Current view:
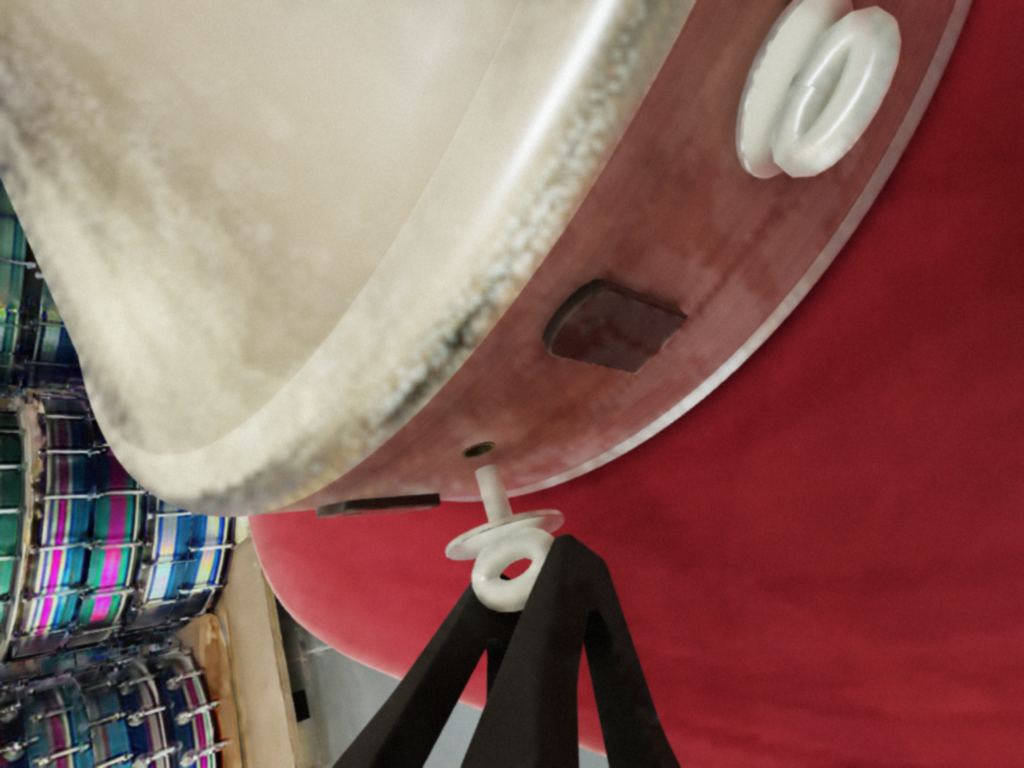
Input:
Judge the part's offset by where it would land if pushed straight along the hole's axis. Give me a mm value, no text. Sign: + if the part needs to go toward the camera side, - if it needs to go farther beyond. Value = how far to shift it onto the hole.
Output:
6.7
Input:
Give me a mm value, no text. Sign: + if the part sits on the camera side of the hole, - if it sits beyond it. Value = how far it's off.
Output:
-6.7
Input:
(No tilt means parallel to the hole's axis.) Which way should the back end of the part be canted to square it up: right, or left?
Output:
It should be canted right.
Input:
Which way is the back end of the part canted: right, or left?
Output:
It's canted left.
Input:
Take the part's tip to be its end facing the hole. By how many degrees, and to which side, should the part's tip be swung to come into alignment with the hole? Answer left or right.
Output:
2 degrees, left
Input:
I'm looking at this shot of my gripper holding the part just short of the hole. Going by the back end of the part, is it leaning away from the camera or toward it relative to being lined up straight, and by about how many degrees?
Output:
Toward the camera, 3°
